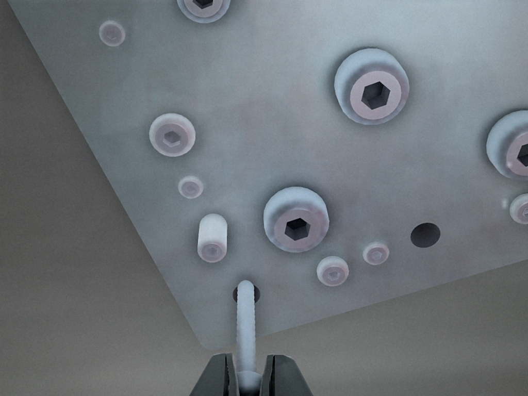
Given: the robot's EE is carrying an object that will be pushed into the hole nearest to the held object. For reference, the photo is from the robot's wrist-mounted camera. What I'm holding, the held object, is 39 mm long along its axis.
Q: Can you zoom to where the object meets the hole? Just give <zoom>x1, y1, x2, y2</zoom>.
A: <zoom>160, 186, 370, 396</zoom>
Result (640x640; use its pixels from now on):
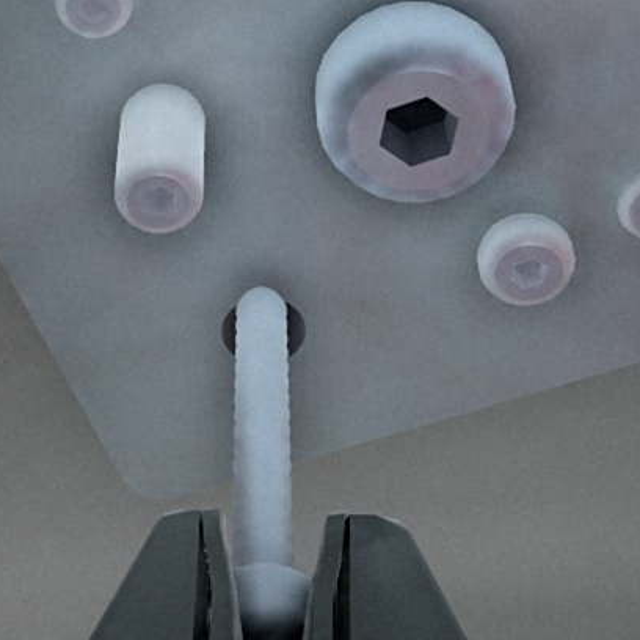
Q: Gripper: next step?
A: Tilt the object's tail end 10° away from the camera, pivoting on its leading end. Move the object 3.5 mm away from the camera. Then guide it straight in.
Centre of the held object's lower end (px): (261, 305)
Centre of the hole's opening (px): (263, 331)
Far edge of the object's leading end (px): (261, 327)
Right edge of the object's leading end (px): (286, 304)
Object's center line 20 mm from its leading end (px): (262, 467)
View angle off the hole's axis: 39°
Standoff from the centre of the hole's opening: 1.5 mm
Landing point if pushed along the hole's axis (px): (261, 291)
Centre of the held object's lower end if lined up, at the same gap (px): (263, 345)
